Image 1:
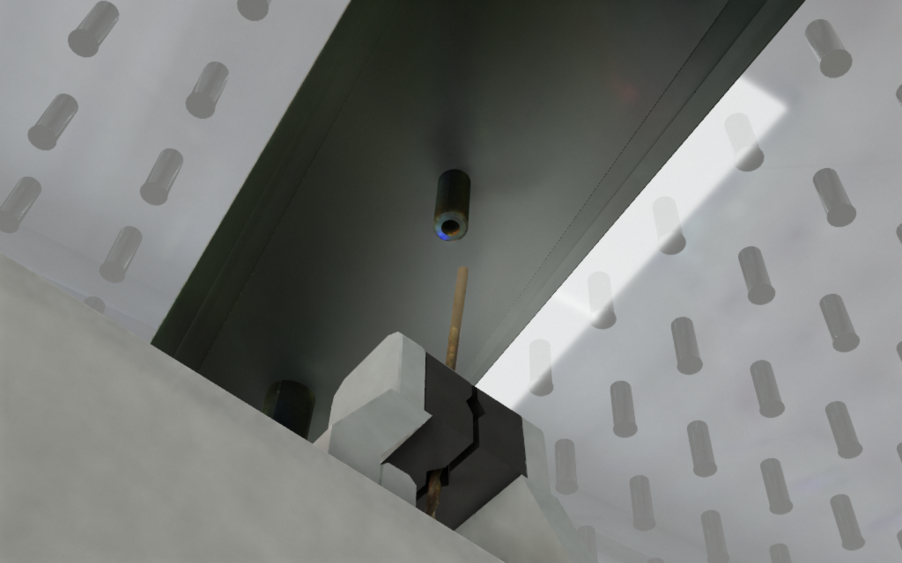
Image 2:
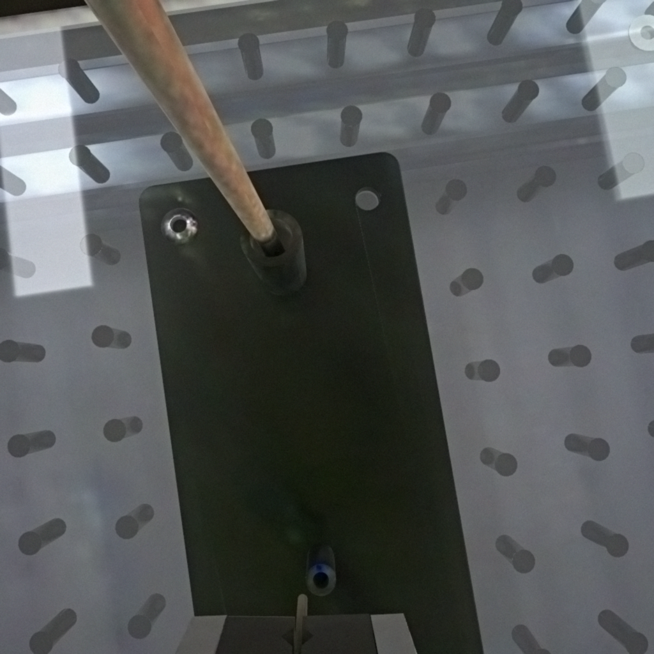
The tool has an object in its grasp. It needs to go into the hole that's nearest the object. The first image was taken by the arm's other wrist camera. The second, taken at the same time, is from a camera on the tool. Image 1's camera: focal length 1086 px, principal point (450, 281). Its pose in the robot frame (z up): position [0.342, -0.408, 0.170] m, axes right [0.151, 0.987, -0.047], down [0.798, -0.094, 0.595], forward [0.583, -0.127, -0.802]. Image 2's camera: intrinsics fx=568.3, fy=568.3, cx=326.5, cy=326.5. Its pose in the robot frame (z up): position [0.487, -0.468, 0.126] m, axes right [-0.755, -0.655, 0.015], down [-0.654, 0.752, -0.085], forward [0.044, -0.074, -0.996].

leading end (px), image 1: (463, 269)
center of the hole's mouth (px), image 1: (450, 227)
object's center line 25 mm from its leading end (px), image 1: (451, 359)
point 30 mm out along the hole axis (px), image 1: (442, 324)
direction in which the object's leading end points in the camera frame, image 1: [0.09, -0.62, 0.78]
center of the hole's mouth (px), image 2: (320, 580)
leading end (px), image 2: (302, 598)
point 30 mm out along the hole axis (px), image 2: (321, 643)
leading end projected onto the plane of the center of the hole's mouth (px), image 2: (303, 580)
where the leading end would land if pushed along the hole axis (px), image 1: (465, 238)

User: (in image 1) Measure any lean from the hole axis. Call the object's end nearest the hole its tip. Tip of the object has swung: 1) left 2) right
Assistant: 2

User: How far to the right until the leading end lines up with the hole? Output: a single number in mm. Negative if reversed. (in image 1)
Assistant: -3.0

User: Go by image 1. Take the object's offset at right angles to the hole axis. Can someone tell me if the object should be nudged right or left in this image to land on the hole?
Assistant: It should be nudged left.

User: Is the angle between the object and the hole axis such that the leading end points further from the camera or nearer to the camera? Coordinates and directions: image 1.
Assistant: nearer

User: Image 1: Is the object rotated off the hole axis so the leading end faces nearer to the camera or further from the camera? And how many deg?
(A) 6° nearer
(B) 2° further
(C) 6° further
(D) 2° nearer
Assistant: D

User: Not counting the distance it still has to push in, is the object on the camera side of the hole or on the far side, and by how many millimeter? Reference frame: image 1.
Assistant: On the far side, 2.3 mm.

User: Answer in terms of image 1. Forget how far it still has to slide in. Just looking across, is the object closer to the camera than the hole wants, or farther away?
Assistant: farther away
